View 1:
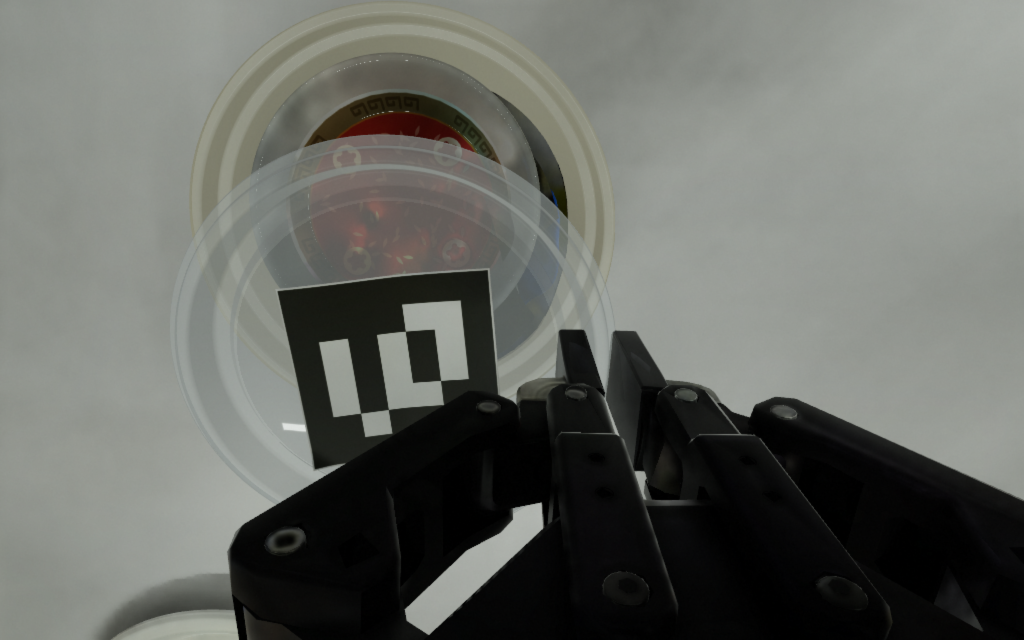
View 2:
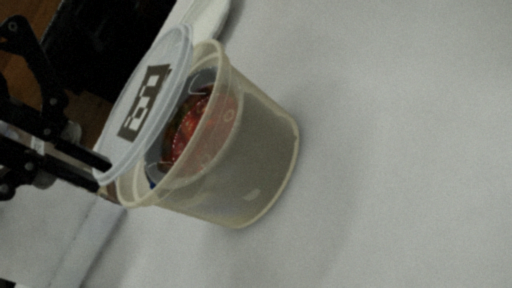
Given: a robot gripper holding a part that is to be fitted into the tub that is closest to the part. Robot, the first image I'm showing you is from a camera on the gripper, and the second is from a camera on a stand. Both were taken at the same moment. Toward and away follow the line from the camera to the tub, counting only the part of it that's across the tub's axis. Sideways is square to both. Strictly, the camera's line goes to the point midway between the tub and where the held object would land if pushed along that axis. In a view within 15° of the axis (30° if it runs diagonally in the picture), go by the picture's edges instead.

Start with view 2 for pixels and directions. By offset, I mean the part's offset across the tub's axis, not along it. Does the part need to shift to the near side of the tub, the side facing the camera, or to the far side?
near
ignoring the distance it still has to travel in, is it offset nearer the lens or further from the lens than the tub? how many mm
further from the lens, 33.4 mm
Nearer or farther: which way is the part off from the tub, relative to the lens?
Farther
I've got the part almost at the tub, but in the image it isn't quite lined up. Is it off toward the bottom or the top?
top
